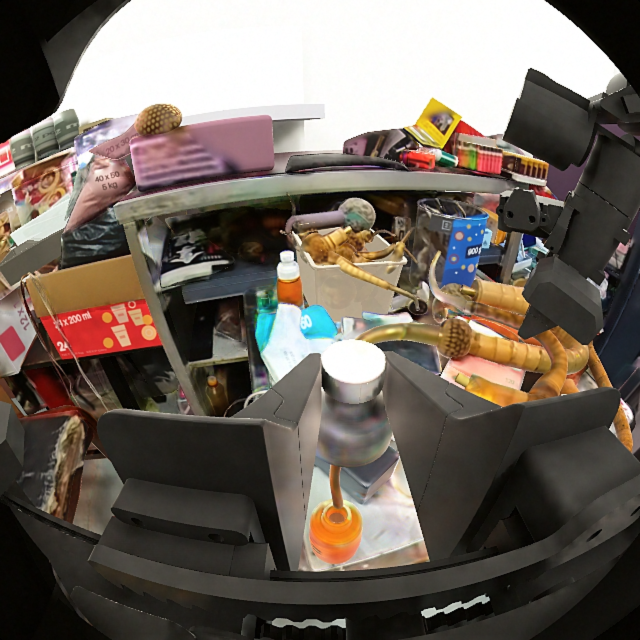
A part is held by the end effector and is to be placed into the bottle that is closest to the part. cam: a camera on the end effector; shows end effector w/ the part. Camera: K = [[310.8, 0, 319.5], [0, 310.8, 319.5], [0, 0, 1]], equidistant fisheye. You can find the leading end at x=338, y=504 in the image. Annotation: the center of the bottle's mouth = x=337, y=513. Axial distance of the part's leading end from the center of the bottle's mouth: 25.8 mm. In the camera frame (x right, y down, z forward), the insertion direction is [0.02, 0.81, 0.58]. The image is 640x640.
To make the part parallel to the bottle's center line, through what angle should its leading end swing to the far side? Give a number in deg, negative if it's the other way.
2

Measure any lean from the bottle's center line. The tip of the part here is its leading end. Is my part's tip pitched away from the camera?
No.
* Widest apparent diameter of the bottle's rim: 20 px
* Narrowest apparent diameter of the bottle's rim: 18 px
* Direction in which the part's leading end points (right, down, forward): [0.01, 0.83, 0.56]
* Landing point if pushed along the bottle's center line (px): x=337, y=516
